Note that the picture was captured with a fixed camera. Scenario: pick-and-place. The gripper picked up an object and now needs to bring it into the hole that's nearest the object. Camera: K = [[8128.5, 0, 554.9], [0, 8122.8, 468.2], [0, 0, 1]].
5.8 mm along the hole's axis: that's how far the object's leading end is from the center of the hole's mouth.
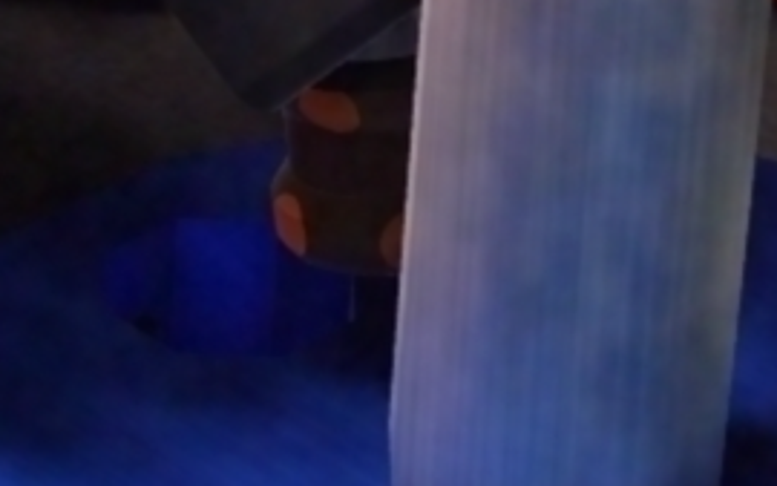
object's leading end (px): (397, 230)
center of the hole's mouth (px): (229, 286)
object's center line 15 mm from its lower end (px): (378, 47)
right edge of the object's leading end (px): (517, 222)
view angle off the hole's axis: 58°
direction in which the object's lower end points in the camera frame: [0.08, 0.89, 0.45]
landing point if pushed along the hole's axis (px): (391, 296)

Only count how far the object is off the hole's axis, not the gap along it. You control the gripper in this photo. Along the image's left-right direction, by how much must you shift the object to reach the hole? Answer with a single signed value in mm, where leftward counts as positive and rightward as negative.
+12 mm

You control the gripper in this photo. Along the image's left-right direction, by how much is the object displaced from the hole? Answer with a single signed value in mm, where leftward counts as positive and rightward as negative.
-12 mm

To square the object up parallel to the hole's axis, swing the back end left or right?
right

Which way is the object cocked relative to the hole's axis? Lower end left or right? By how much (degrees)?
right, 9°

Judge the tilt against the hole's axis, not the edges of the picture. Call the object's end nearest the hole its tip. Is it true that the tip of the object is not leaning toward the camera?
No

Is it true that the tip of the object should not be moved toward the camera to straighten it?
Yes
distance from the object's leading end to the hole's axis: 12 mm
